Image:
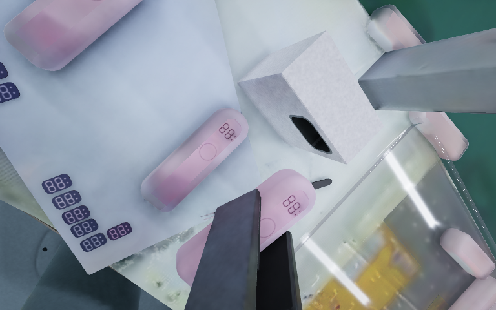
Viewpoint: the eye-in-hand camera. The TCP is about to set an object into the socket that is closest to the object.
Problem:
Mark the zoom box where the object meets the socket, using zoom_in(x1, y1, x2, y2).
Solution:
zoom_in(150, 60, 400, 310)
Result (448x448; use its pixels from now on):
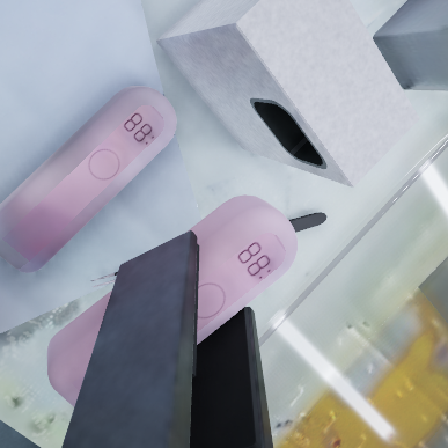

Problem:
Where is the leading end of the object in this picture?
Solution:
(281, 215)

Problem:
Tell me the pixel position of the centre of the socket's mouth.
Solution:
(287, 133)

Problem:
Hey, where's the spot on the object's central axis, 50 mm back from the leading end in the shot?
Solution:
(172, 302)

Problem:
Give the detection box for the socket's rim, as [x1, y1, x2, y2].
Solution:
[253, 101, 322, 165]

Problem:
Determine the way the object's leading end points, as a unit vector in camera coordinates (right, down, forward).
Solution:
[0.79, -0.61, 0.07]

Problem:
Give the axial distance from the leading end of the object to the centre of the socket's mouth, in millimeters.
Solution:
23.7 mm

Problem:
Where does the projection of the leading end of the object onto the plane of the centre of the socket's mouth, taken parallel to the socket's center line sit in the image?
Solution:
(325, 170)

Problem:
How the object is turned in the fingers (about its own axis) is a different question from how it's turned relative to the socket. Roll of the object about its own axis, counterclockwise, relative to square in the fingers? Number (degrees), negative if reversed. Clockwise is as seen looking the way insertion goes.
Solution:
0

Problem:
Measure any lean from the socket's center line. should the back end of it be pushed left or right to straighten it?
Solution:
right

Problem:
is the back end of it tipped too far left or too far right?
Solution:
left

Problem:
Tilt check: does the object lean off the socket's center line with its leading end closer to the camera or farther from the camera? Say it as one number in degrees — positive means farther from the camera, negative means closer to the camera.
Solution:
0

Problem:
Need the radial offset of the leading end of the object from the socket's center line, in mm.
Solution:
19.6 mm
